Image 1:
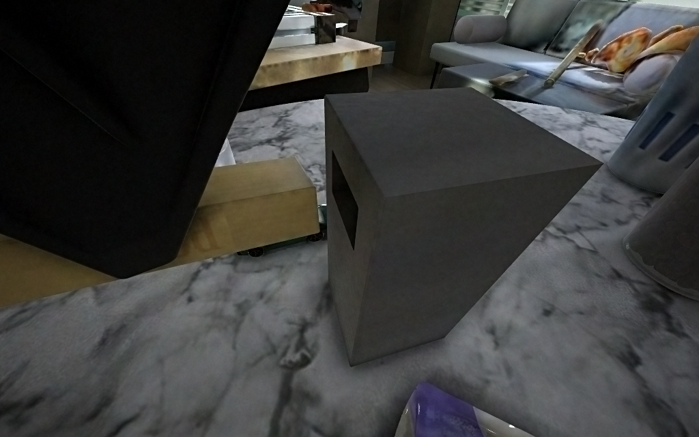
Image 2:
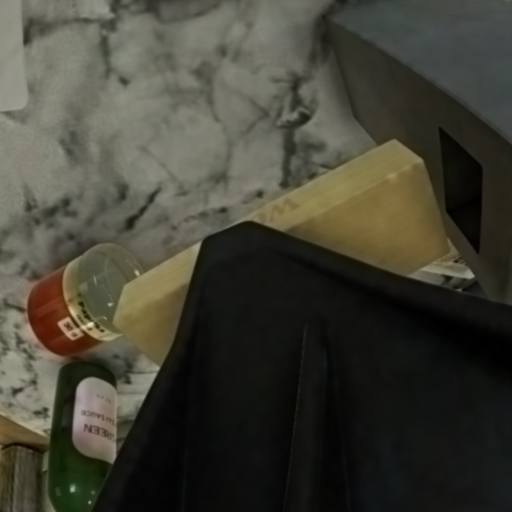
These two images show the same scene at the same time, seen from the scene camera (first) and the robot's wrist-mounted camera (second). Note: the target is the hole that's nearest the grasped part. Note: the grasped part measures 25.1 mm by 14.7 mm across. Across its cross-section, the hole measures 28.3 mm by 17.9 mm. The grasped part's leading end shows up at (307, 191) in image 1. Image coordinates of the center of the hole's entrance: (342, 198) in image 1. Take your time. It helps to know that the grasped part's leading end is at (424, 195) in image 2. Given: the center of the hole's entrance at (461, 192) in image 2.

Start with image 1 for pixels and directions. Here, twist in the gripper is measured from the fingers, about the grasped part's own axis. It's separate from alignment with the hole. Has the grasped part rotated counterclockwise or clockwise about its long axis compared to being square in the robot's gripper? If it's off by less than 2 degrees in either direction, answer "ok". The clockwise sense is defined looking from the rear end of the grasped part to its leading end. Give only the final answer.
Counterclockwise
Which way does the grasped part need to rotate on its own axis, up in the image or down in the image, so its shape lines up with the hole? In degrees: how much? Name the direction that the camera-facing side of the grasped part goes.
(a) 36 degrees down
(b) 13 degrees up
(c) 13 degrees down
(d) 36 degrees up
c
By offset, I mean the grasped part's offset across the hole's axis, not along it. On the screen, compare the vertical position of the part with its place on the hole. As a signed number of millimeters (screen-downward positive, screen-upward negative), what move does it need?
+3.5 mm
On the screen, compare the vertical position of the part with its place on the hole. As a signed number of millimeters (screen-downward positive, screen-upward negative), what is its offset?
-3.5 mm
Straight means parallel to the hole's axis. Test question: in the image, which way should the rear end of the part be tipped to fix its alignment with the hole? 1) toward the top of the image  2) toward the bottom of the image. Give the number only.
1
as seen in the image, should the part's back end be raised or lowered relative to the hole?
it should be raised.
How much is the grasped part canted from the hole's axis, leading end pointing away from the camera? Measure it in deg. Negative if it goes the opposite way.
5
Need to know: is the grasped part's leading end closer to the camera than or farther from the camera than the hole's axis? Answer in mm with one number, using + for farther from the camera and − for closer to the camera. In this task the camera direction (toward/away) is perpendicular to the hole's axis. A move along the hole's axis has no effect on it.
2.9
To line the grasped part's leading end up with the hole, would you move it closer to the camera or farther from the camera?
Closer
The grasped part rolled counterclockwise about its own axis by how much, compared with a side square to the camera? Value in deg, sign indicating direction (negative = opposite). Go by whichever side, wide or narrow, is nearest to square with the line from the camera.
-27
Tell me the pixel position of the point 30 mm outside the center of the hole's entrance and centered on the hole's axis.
(238, 213)
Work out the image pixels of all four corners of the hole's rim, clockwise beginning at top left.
(332, 148), (358, 207), (353, 251), (332, 191)
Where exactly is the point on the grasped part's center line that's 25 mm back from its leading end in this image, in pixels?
(219, 207)
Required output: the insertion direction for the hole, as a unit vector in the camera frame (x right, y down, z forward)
[0.96, -0.16, 0.23]
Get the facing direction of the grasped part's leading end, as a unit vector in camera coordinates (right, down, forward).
[0.93, -0.21, 0.31]
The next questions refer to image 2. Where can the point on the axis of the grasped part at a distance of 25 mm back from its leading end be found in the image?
(325, 246)
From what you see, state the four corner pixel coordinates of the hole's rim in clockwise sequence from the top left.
(438, 125), (482, 166), (478, 255), (445, 211)
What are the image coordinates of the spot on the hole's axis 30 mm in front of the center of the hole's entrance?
(346, 240)
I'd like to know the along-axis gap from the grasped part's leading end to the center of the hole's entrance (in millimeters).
10.0
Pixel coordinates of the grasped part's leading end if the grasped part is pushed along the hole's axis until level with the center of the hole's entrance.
(462, 179)
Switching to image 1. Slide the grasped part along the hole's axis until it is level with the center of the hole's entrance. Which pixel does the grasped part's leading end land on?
(338, 187)
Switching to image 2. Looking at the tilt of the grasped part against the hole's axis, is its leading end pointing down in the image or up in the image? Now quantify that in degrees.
5 degrees up
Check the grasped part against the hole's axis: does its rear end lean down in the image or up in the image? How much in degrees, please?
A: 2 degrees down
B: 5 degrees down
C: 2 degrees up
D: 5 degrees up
B
